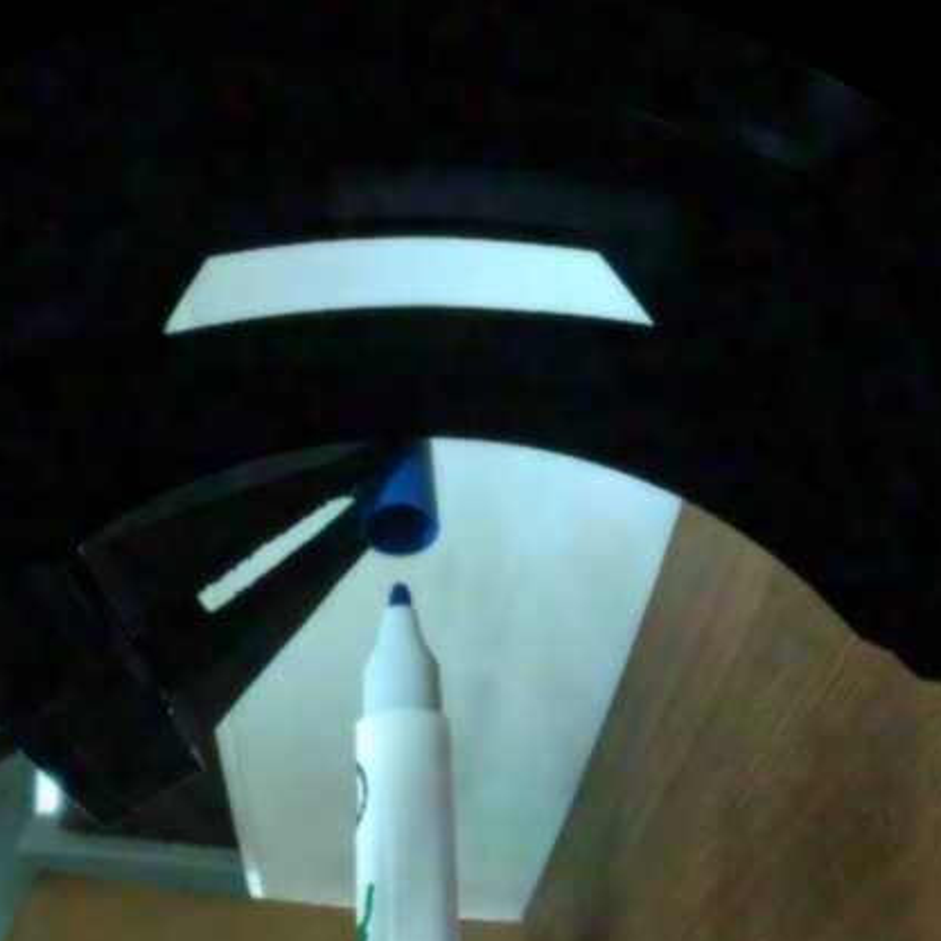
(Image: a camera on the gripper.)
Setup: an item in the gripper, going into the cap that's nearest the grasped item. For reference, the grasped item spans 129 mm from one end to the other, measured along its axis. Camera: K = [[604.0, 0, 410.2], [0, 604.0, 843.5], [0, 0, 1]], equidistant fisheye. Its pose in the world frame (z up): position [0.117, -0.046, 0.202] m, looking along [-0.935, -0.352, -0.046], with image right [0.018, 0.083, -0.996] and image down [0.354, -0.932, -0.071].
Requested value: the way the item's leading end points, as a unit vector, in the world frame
[-0.50, 0.86, 0.09]
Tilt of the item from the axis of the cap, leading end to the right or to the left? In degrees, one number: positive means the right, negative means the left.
-1.1
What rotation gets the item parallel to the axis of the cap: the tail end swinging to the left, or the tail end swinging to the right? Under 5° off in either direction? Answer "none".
none
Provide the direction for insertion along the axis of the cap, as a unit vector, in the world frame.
[-0.64, 0.77, 0.06]
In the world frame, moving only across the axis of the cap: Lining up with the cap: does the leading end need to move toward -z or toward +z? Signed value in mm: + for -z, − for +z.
-0.1
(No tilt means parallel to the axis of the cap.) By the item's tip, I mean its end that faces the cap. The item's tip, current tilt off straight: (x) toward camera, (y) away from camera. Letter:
x
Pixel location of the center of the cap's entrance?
(399, 529)
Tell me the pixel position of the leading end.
(399, 583)
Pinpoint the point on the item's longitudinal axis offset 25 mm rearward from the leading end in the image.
(402, 710)
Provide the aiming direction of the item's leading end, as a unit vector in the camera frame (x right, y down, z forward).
[-0.03, -0.99, 0.16]
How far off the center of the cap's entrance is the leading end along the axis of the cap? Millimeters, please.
14.5 mm
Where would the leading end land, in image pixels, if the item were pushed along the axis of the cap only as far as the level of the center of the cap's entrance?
(400, 531)
